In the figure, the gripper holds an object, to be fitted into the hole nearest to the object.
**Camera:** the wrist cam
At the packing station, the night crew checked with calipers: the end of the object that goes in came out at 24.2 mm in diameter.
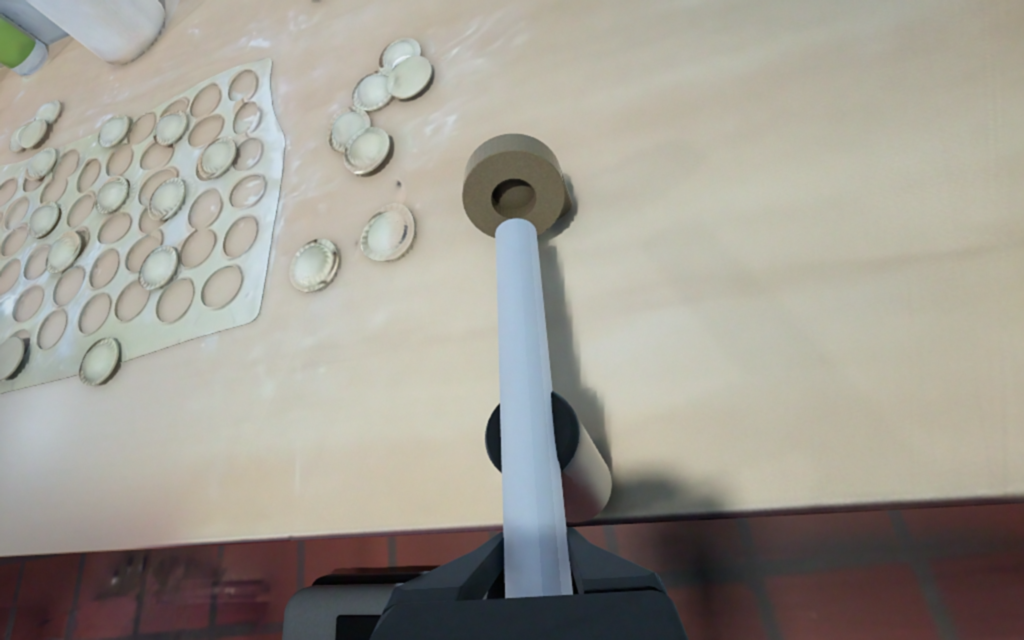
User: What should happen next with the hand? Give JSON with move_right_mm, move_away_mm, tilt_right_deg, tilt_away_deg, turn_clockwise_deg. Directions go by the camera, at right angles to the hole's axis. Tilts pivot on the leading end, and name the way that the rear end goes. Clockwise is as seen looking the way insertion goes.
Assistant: {"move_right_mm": -0.2, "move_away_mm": -2.8, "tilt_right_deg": -1, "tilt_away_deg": -9, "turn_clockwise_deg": 0}
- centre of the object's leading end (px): (515, 233)
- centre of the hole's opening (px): (513, 199)
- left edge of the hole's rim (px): (491, 200)
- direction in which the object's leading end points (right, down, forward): [-0.04, -0.81, 0.58]
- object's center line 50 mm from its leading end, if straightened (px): (518, 290)
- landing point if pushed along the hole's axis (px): (514, 203)
